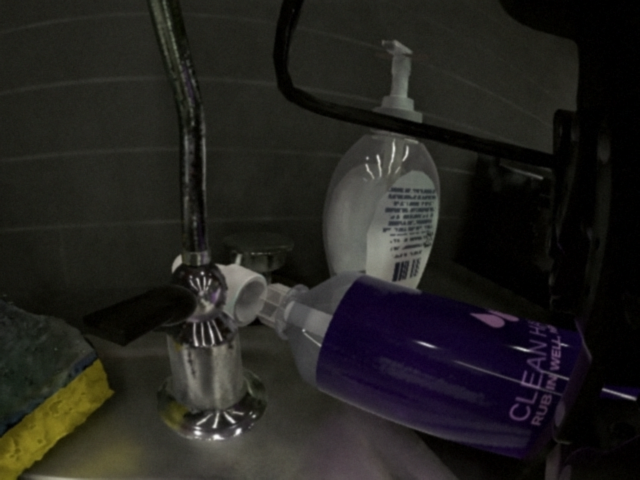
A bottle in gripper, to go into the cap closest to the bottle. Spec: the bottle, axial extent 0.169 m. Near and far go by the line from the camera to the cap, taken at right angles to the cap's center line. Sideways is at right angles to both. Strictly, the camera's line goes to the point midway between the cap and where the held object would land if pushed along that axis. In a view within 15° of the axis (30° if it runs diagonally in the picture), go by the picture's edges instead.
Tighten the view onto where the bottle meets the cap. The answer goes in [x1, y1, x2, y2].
[170, 160, 420, 410]
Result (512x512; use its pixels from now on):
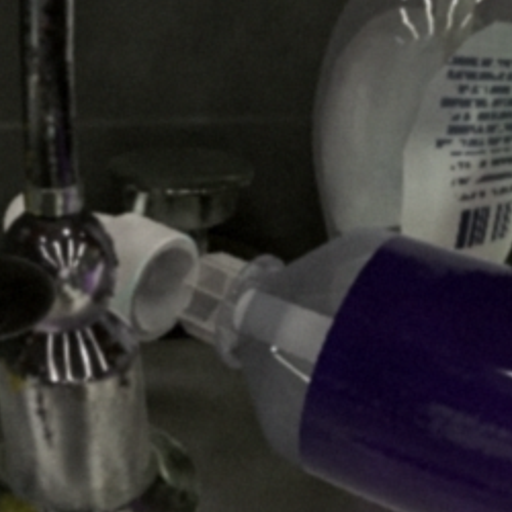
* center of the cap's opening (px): (165, 289)
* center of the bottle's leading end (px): (204, 292)
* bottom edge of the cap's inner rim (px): (146, 330)
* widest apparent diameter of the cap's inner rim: 90 px
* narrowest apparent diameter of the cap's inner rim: 50 px
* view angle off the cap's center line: 57°
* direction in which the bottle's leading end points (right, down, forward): [-0.86, -0.23, 0.46]

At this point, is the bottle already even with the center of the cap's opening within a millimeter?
no
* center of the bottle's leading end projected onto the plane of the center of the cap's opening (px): (170, 276)

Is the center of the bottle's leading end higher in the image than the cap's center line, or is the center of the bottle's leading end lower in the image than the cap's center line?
higher

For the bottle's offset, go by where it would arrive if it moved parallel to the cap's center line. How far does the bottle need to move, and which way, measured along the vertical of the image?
3.0 mm toward the bottom

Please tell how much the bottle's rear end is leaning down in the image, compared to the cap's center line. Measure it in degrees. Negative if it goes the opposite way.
-1

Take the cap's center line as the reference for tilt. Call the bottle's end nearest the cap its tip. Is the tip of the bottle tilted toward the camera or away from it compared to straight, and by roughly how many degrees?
Away from the camera, 2°

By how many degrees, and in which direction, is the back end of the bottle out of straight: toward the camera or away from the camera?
2°, toward the camera
